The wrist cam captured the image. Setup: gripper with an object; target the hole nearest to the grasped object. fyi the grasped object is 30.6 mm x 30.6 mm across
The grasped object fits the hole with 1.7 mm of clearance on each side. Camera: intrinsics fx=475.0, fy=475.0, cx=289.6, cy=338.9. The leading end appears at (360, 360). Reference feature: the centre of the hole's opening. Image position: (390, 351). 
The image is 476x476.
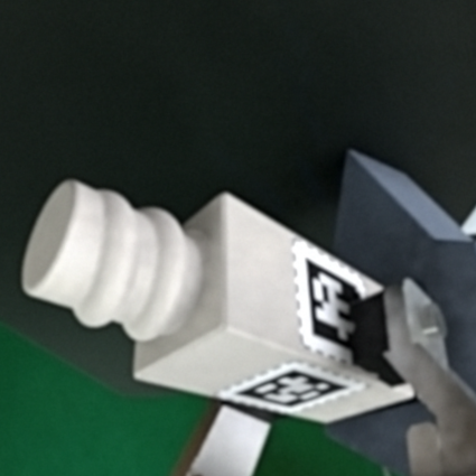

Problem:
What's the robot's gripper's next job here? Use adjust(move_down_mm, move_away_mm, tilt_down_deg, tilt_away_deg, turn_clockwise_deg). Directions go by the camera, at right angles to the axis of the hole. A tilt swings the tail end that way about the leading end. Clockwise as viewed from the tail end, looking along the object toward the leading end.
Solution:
adjust(-3.3, -0.8, 12, 5, 3)
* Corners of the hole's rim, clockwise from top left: (341, 317), (423, 277), (451, 393), (359, 417)
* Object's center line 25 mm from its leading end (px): (302, 337)
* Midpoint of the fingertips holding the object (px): (315, 330)
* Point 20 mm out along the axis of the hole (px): (343, 347)
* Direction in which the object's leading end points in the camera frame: [0.69, 0.26, 0.67]
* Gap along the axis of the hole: 0.0120 m
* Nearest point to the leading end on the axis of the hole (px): (363, 349)
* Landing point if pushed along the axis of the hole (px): (387, 361)
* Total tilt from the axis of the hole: 13 deg
